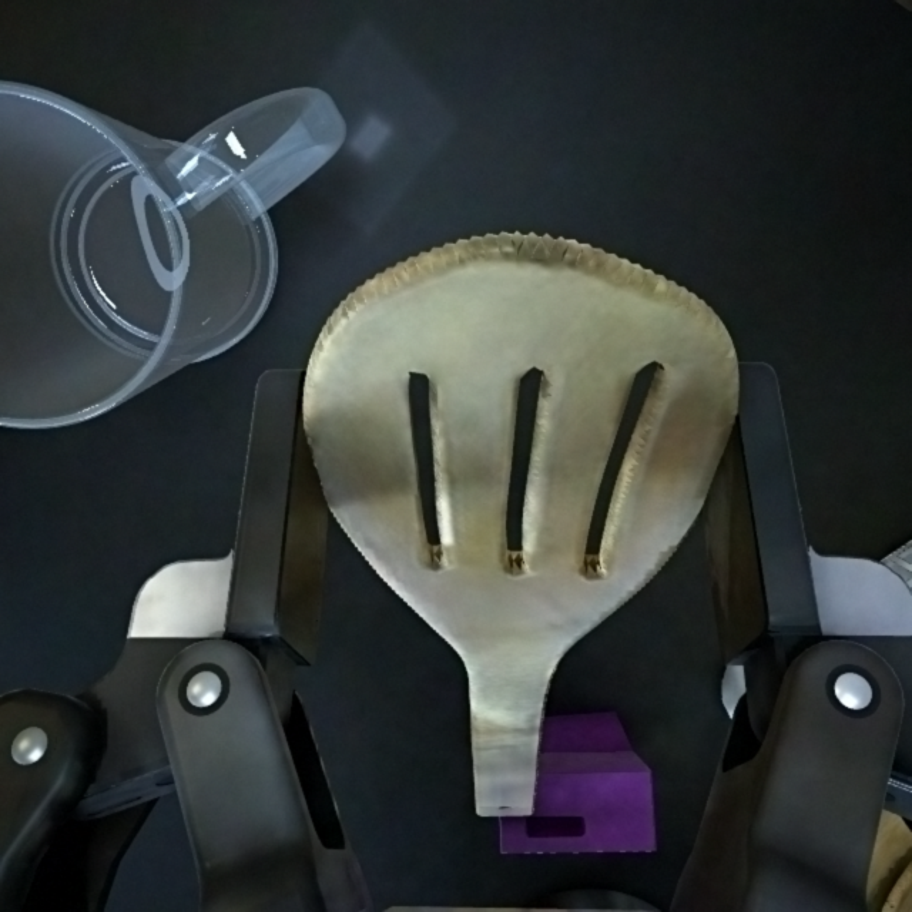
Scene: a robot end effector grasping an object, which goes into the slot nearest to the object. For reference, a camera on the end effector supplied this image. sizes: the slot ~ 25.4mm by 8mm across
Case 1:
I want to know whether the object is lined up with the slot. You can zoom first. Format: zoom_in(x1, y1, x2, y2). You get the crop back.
zoom_in(350, 612, 650, 912)
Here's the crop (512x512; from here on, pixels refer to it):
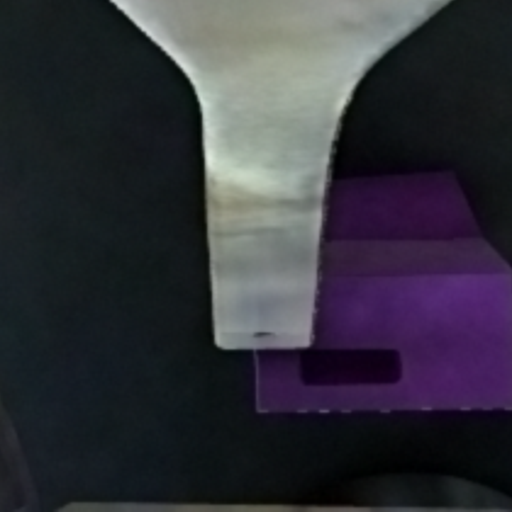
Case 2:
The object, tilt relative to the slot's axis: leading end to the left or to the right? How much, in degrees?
left, 1°
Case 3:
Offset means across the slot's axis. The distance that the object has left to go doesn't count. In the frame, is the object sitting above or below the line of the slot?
Above
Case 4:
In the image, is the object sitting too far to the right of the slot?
No
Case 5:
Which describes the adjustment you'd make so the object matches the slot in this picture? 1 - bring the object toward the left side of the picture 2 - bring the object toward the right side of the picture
2
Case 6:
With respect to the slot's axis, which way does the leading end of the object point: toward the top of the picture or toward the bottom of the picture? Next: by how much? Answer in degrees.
down, 24°
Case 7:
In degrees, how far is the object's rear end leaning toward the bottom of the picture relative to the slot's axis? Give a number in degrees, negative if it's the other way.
-24
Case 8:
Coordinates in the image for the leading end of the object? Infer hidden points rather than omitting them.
(263, 335)
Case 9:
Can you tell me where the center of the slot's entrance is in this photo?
(349, 367)
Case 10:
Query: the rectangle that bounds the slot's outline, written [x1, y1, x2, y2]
[297, 348, 402, 385]
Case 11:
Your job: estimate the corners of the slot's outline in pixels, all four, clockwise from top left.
(297, 350), (401, 348), (402, 383), (298, 385)
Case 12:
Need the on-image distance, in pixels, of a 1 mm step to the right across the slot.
4.1
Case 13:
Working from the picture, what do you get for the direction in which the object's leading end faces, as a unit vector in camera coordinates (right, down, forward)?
[0.03, 0.56, 0.83]
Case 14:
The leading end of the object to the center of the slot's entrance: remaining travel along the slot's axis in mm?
Hard to tell when looking along the axis: probably 0 to 10 mm. A look from the side would settle it.
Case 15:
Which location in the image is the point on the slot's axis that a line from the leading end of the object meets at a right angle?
(350, 370)
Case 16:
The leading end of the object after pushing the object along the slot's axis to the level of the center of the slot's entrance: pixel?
(263, 332)
